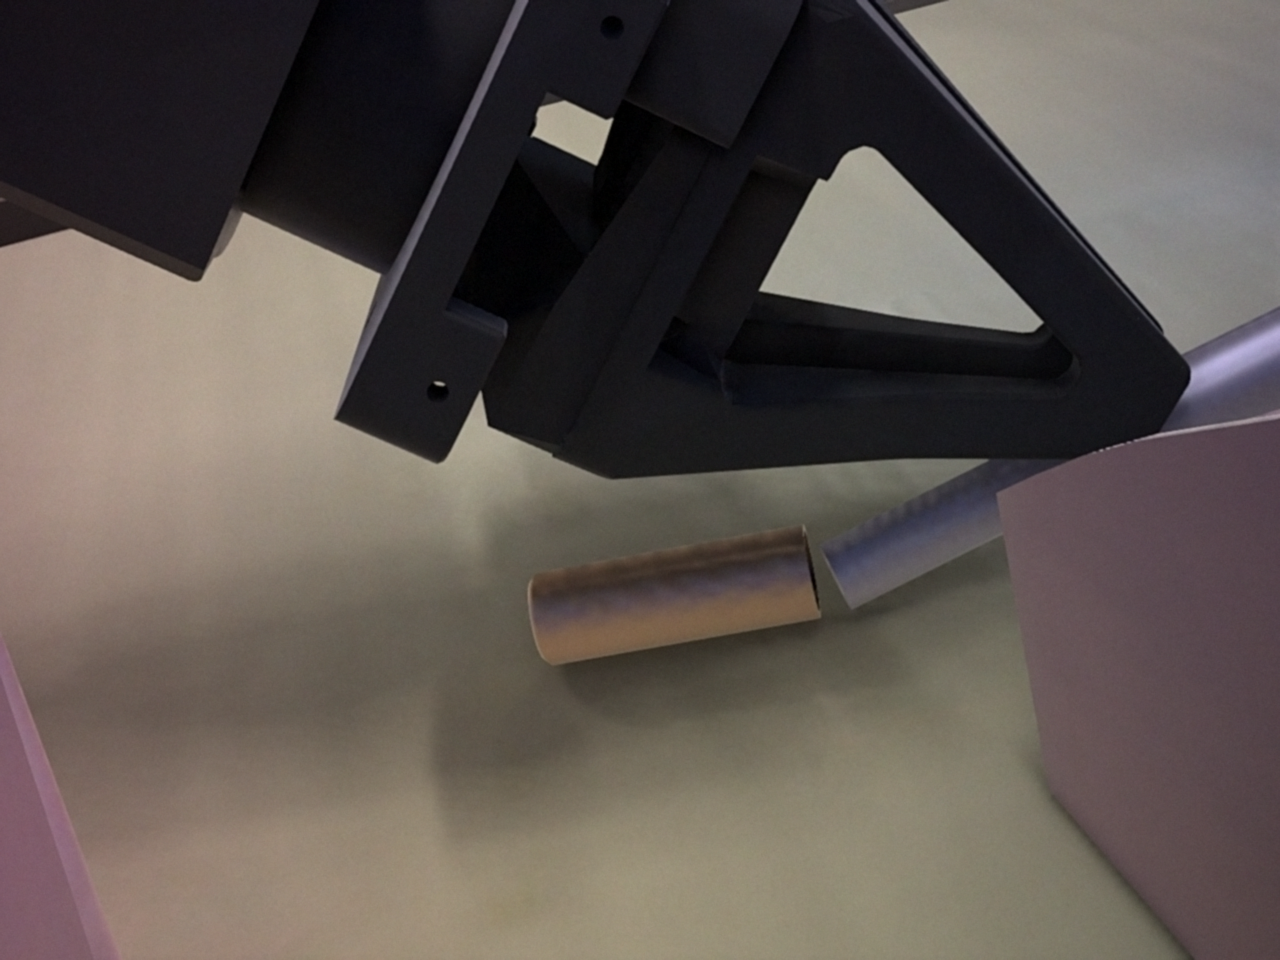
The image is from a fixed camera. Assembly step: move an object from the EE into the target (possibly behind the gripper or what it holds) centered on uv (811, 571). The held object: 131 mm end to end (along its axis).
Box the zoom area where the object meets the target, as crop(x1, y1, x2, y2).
crop(750, 460, 1050, 760)
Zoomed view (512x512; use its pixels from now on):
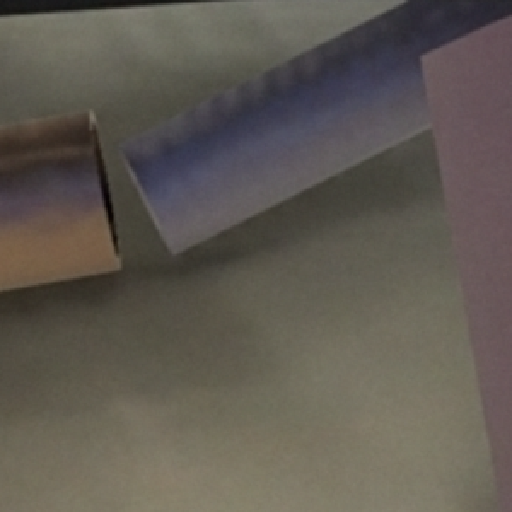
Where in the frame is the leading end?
(144, 200)
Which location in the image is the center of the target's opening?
(105, 189)
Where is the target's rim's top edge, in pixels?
(92, 119)
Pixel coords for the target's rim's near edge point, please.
(101, 190)
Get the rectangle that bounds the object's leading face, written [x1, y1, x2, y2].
[117, 145, 172, 255]
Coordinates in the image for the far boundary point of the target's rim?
(109, 188)
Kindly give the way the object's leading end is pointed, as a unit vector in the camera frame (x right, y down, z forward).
[-0.90, 0.44, 0.02]
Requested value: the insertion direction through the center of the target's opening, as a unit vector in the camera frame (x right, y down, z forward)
[-0.97, 0.18, 0.13]
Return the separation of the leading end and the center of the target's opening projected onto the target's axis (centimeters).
0.3 cm
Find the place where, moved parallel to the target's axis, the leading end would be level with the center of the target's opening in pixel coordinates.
(109, 206)
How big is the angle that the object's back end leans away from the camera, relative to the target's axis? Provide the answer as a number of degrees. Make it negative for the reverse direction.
5
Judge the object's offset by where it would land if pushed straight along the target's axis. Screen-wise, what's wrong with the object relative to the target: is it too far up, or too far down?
It's too far down on the screen.
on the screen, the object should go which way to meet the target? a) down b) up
b
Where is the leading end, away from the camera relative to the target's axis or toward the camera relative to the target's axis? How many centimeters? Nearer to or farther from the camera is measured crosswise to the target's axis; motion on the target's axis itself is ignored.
Can't tell exactly from this view: somewhere between 0.1 cm toward and 0.9 cm away. I'd look again from closer, or from another side.
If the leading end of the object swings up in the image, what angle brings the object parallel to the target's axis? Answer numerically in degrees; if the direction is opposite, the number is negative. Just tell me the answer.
16
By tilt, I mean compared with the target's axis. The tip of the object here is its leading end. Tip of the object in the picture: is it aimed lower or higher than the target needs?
lower
